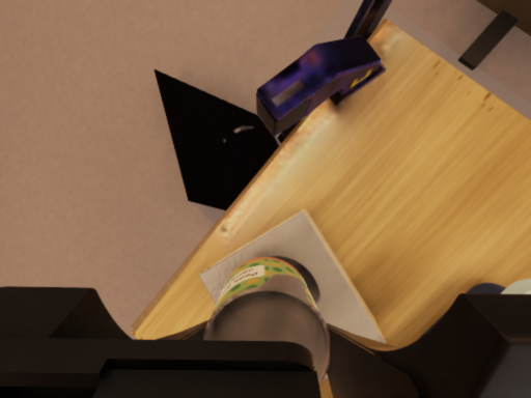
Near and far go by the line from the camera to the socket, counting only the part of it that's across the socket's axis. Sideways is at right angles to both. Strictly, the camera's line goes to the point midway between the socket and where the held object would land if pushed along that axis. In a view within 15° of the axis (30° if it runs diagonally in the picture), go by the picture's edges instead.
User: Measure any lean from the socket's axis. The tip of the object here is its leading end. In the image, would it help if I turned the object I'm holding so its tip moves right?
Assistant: Yes

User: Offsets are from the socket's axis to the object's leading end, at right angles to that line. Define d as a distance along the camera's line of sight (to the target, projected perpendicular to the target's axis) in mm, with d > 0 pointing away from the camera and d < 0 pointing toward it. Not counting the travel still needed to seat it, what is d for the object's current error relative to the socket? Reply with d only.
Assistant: -2

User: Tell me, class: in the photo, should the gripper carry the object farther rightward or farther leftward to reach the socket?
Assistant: It should carry it farther rightward.

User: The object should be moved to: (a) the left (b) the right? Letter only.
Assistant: b

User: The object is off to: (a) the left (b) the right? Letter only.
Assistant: a
